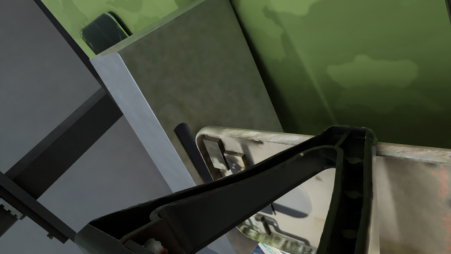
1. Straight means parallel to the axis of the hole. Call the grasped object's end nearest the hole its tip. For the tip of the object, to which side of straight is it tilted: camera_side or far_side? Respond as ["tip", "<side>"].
["tip", "camera_side"]

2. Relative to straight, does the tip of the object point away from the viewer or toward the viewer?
toward

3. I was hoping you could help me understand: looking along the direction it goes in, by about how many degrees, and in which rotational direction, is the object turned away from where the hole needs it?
2° clockwise

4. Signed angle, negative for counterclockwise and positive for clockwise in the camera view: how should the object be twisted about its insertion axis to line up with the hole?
-2°

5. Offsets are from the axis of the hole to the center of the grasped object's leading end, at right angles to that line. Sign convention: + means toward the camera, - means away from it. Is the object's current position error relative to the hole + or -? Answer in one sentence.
The error is -.
